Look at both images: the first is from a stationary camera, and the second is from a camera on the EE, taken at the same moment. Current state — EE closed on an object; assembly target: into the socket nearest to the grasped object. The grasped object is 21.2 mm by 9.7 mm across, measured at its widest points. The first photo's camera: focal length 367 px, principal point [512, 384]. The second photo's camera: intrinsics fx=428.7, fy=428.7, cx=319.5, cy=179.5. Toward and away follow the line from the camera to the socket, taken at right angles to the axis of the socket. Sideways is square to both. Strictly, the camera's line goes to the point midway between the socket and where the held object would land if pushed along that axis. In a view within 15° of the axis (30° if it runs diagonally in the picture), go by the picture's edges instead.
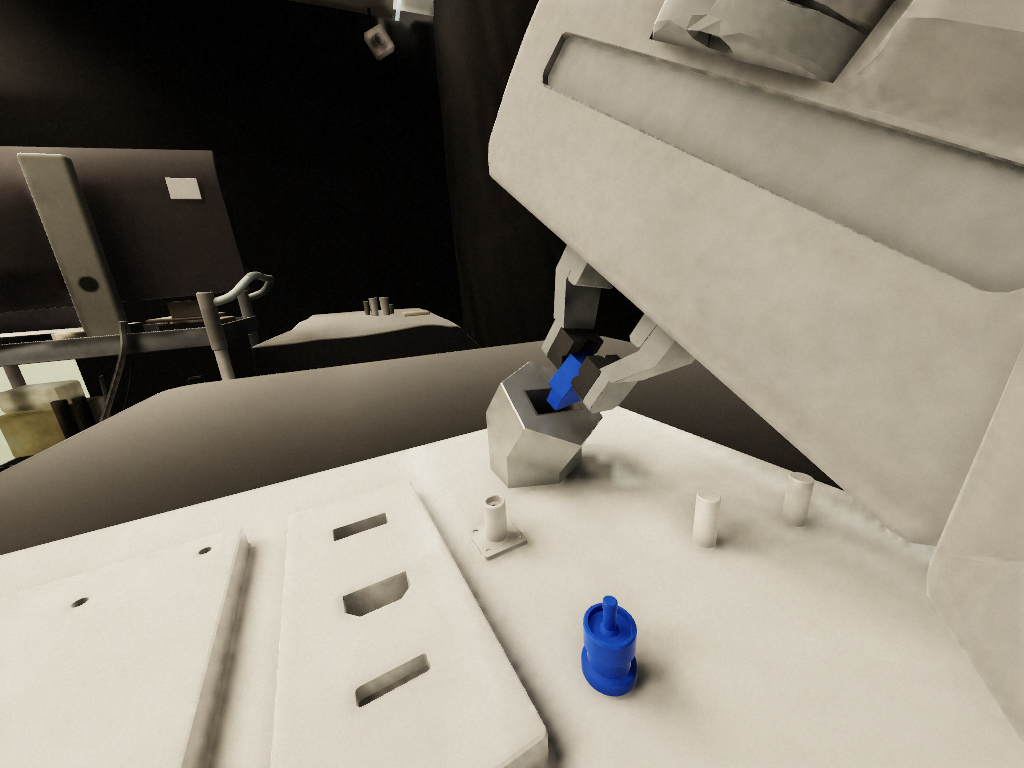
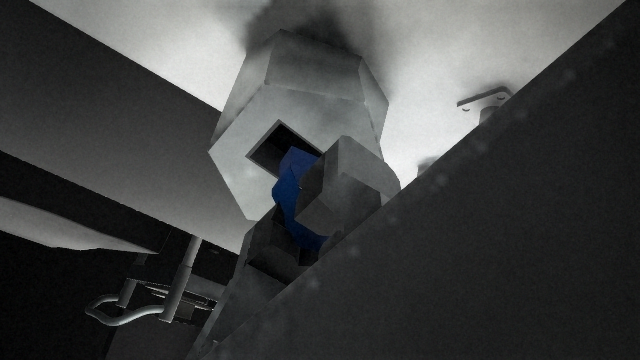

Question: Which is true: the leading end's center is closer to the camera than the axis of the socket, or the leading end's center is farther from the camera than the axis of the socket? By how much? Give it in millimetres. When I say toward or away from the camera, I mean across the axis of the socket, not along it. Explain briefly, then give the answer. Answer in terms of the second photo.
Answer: The second photo: leading end at [315, 167], socket at [300, 166]
The first photo: leading end at [566, 399], socket at [553, 399]
Let g be the gap along the axis, d the offset away from the second photo's camera, and s the offset to the right in the second photo
s ≈ 4.3 mm
In the second photo it looks 0.2 mm out along the axis: 0.54 g + 0.84 d - 0.03 s = 0.2
In the first photo it looks 3.3 mm out along the axis: 0.77 g - 0.02 d - 0.63 s = 3.3
Solving: g = 7.7 mm, d = -4.5 mm
Final answer: Closer, 4.5 mm
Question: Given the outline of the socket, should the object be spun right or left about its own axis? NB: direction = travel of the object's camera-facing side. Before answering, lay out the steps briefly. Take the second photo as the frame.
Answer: Across its leading end, its midline runs from [285, 154] to [344, 179]
Matched to the socket, that would run from [288, 150] to [340, 183]
So it's rolled about 10° left
Final answer: Right
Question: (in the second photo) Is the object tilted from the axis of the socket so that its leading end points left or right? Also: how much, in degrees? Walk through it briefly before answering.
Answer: Leading end at [315, 167]
20 mm back along its center line: [320, 222]
If it were straight, that would be at [316, 214]
The difference has a component of 5.0 px right
At about 4.31 px/mm, that's 5.0 / 4.31 = 1.2 mm
Its tail end leans asin(1.2 / 20) = 3° that way, so its leading end points left
Final answer: Left, 3 degrees
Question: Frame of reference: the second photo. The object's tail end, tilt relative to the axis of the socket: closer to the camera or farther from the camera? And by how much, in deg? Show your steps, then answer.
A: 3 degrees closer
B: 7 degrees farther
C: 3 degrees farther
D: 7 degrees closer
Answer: Leading end at [315, 167]
20 mm back along its center line: [320, 222]
If it were straight, that would be at [316, 214]
The difference has a component of 7.7 px farther from the camera
At about 3.33 px/mm, that's 7.7 / 3.33 = 2.3 mm
Its tail end leans asin(2.3 / 20) = 7° that way, so its leading end points closer to the camera
Final answer: B
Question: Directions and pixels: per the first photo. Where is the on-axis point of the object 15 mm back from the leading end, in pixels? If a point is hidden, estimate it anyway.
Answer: [577, 375]
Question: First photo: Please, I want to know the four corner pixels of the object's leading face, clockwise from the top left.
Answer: [546, 400], [575, 389], [585, 398], [555, 410]
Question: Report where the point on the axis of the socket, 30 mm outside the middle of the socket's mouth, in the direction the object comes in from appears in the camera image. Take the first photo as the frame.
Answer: [583, 354]
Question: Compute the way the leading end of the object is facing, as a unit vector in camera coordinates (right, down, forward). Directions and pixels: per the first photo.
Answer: [-0.23, 0.70, 0.68]
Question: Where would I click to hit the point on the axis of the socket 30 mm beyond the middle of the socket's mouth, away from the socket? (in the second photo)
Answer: [297, 236]
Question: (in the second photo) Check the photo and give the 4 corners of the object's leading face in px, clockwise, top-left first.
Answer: [291, 145], [350, 171], [337, 187], [279, 163]
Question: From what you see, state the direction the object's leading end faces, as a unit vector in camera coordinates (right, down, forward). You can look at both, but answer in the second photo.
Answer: [-0.07, -0.66, 0.75]
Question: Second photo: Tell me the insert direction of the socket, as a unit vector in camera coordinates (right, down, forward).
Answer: [-0.01, -0.57, 0.82]
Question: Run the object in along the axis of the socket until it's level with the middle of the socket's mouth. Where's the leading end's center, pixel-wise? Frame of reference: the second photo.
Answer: [315, 153]
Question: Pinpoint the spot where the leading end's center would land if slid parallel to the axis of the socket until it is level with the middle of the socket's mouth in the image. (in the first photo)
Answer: [558, 410]
